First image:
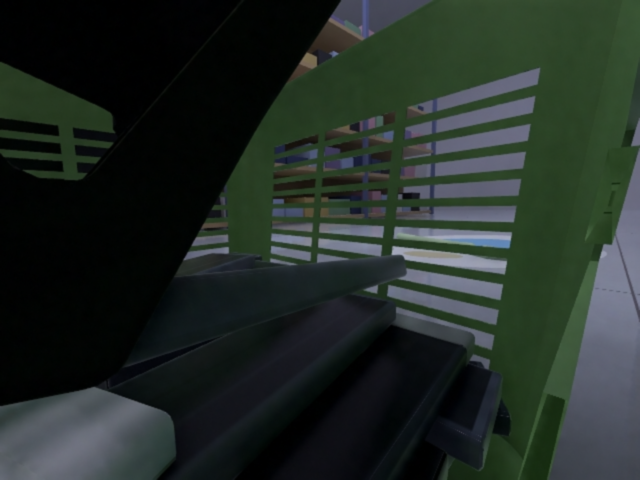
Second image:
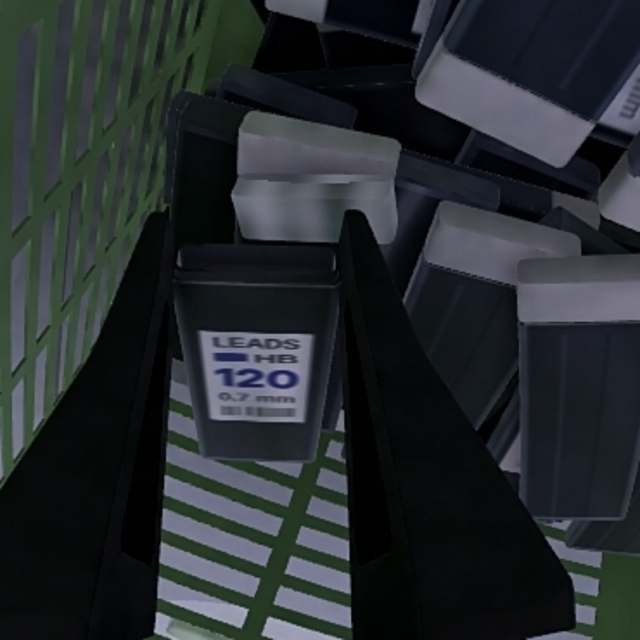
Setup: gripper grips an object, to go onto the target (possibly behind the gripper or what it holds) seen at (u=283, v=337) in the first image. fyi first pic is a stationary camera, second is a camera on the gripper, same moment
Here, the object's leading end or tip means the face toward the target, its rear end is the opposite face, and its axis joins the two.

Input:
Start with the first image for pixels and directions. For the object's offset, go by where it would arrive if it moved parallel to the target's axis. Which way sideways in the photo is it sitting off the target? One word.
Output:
right
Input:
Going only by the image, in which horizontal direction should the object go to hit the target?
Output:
Leftward
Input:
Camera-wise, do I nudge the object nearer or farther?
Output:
farther
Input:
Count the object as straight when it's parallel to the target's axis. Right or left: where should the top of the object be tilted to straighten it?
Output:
right
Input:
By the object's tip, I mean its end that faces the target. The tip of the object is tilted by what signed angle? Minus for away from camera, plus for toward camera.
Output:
+14.3°
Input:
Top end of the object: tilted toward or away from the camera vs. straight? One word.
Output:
away
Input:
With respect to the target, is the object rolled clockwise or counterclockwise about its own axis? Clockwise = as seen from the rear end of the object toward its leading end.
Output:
counterclockwise
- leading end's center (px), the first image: (292, 300)
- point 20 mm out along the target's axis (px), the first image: (280, 265)
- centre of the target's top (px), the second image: (292, 330)
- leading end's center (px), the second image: (258, 359)
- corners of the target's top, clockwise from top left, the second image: (234, 181), (387, 214), (334, 436), (225, 408)
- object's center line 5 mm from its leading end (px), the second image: (257, 378)
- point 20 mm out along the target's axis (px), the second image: (271, 396)
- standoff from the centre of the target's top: 12.0 mm
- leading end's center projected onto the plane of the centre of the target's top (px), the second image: (272, 320)
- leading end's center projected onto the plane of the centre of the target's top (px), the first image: (293, 345)
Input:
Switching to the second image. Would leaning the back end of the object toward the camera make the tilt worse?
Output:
No
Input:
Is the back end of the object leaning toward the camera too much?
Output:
No
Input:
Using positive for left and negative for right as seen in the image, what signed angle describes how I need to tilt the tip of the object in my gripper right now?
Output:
-14.2°
